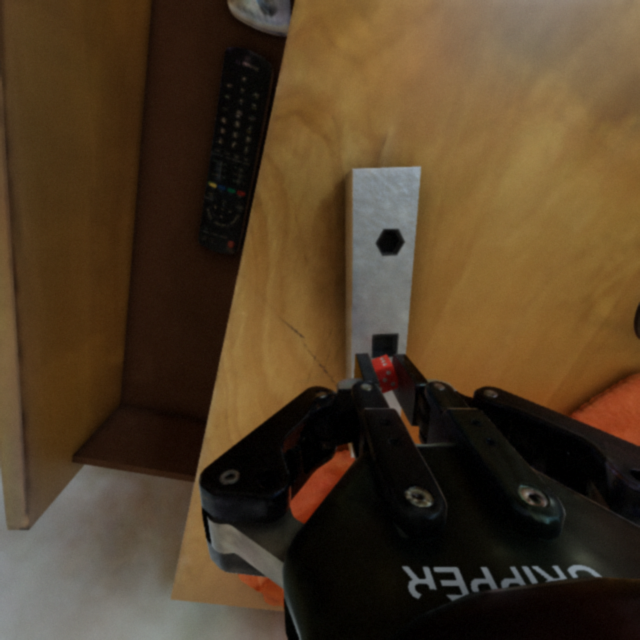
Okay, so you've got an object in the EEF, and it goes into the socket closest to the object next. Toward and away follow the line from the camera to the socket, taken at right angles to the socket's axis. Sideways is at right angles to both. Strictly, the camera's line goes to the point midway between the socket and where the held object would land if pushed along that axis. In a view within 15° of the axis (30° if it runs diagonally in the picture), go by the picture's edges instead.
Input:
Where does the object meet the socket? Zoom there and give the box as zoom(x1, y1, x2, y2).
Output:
zoom(320, 330, 420, 430)
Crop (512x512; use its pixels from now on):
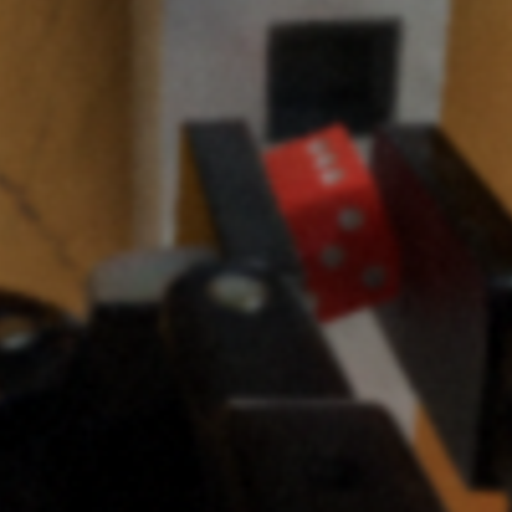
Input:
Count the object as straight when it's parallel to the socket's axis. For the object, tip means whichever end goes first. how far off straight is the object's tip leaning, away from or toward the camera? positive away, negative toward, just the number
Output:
+5°
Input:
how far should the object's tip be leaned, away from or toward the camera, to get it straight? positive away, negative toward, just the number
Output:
-5°
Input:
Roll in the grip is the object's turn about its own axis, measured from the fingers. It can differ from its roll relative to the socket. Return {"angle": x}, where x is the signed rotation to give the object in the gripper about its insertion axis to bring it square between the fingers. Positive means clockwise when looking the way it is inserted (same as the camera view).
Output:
{"angle": 23}
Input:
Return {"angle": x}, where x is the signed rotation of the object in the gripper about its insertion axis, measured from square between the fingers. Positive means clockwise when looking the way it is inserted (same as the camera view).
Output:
{"angle": -23}
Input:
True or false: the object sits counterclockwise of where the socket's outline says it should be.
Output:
True.
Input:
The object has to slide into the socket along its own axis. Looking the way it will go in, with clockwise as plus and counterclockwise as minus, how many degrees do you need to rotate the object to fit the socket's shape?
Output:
+21°
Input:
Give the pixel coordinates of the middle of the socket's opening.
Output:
[332, 81]
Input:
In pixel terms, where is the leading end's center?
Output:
[302, 198]
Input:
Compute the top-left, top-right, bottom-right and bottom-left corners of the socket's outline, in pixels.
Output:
[273, 28], [397, 22], [389, 133], [269, 139]
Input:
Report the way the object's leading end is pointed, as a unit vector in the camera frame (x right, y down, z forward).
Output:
[0.00, -0.29, 0.96]
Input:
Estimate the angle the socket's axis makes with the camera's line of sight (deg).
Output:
30°
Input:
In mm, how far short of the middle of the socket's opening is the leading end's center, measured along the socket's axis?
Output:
20.2 mm
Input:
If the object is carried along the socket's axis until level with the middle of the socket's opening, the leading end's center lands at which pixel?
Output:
[263, 114]
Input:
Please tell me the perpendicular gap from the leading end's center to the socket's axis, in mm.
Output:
9.5 mm
